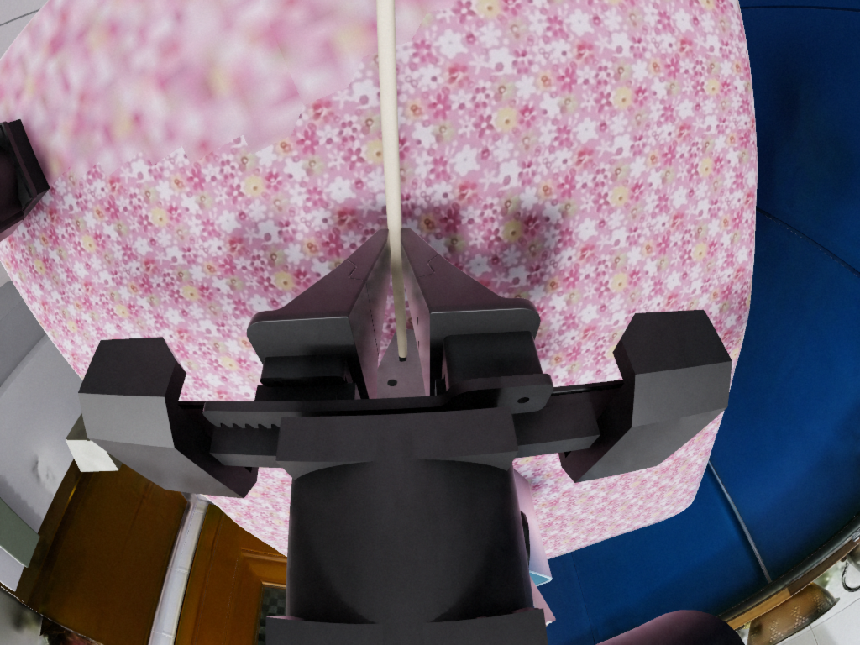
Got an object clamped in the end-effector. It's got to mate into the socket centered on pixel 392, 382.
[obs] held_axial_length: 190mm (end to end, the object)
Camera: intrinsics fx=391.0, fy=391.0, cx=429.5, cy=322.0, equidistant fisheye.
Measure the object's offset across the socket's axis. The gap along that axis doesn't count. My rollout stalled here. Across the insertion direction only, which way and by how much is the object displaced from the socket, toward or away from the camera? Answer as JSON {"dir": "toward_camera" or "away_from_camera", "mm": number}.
{"dir": "toward_camera", "mm": 2.1}
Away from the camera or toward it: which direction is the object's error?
Toward the camera.
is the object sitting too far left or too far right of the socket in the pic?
too far right
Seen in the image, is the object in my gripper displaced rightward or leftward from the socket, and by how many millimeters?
Rightward, 7.1 mm
